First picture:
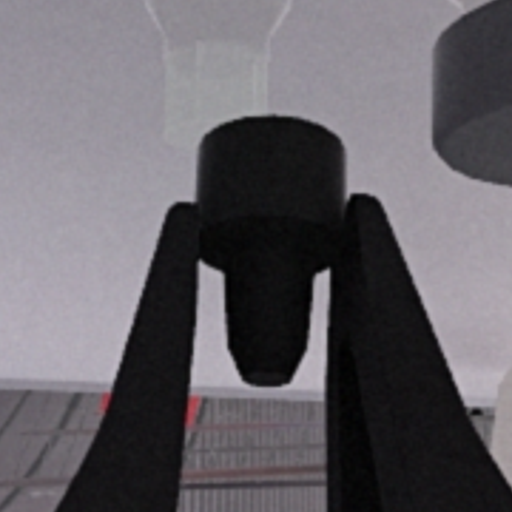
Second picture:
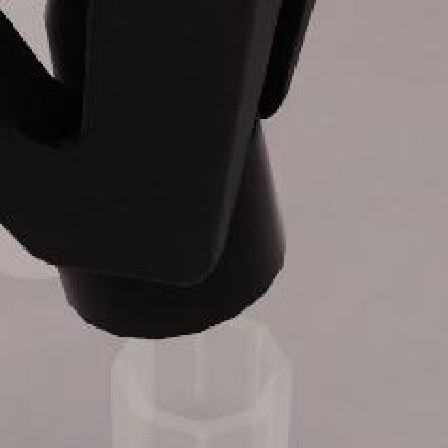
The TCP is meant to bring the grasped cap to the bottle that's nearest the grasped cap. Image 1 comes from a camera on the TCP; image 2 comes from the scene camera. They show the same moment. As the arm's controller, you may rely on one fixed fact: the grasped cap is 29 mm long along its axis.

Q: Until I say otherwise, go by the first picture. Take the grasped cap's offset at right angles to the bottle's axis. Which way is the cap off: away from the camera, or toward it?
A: toward
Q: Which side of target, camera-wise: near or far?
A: Near.
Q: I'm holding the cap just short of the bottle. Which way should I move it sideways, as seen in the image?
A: Left.
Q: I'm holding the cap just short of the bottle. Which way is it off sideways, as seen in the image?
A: Right.
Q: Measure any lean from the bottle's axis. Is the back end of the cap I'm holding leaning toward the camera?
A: Yes.
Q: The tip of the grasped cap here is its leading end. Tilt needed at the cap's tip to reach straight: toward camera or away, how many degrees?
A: Toward, 12°
